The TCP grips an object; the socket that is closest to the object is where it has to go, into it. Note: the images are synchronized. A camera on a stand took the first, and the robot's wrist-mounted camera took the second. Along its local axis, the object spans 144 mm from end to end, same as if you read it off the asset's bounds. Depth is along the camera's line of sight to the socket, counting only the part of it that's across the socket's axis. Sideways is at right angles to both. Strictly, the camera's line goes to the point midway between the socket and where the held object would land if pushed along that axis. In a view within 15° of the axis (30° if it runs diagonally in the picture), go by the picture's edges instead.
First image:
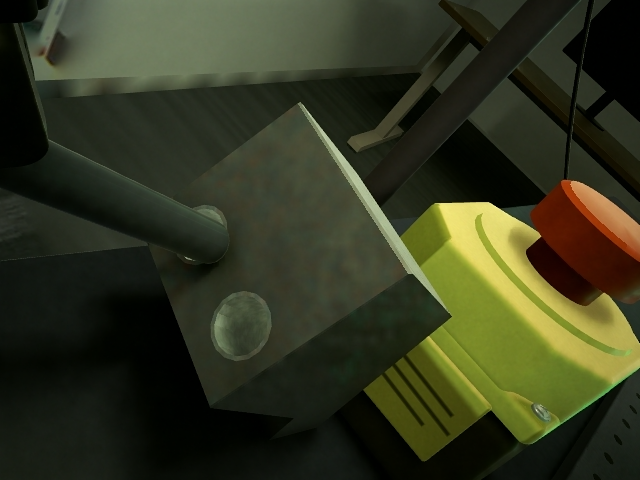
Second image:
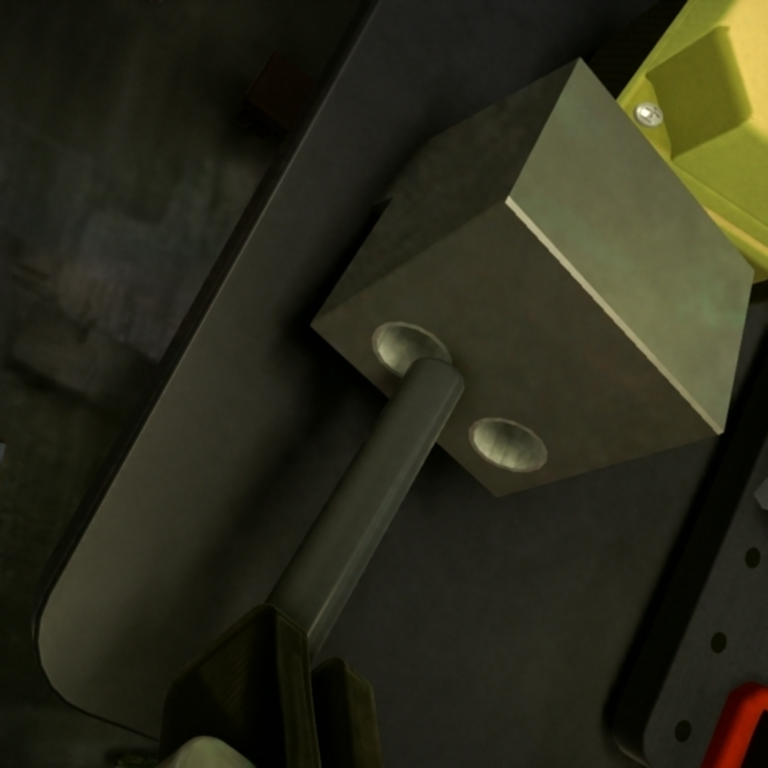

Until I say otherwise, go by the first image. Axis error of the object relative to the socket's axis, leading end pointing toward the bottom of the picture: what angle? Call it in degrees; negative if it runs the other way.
-5

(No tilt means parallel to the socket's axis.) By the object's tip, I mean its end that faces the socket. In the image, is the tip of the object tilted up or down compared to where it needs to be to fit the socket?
up

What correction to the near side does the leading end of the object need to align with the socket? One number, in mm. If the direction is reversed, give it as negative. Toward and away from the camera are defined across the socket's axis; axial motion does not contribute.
-7

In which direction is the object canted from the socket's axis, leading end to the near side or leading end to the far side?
near side

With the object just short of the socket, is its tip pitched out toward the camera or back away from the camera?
Out toward the camera
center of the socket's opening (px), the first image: (199, 234)
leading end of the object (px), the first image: (215, 244)
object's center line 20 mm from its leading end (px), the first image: (158, 220)
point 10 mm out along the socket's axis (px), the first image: (176, 220)
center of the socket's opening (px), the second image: (411, 354)
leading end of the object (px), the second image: (441, 371)
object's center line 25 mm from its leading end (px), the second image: (382, 473)
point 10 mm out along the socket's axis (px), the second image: (392, 391)
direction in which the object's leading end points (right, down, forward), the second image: [0.45, -0.72, 0.53]
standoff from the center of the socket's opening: 1 mm
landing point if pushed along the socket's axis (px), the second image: (442, 369)
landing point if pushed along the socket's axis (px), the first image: (216, 245)

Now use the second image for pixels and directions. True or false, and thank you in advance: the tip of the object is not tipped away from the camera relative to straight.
True

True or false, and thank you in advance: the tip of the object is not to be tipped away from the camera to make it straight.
False
